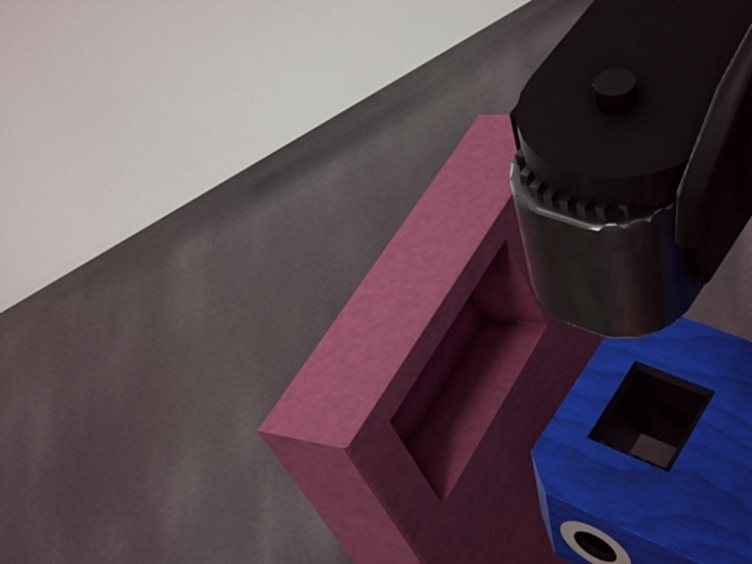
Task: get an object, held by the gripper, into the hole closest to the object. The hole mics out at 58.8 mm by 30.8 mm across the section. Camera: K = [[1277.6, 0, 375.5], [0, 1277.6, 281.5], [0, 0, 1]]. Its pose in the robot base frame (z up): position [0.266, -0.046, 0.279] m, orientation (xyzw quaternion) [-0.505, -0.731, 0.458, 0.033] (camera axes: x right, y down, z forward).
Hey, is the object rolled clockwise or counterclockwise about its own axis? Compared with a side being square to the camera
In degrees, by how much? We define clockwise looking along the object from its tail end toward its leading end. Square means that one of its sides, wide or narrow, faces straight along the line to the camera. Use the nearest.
30 degrees clockwise
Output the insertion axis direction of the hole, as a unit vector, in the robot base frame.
[0.00, -1.00, 0.00]
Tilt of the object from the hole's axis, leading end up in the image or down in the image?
up
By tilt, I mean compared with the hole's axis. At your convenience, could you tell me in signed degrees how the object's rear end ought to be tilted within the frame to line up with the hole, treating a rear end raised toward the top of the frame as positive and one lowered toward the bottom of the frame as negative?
+13°
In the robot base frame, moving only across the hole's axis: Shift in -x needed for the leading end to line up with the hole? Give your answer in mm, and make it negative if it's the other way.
0
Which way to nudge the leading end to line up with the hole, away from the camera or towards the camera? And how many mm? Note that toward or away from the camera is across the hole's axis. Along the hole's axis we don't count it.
11 mm towards
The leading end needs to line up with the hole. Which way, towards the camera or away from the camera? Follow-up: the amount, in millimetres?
11 mm towards
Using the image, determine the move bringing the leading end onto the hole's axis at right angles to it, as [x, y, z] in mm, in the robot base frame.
[0.1, 0.0, 13.3]
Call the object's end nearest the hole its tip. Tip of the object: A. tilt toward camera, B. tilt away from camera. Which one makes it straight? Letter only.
B
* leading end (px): (578, 418)
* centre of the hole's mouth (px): (474, 369)
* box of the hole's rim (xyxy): [389, 238, 547, 505]
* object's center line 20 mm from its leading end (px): (656, 451)
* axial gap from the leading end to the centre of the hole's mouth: 24 mm
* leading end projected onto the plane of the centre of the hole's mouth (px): (494, 405)
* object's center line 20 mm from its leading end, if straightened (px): (655, 430)
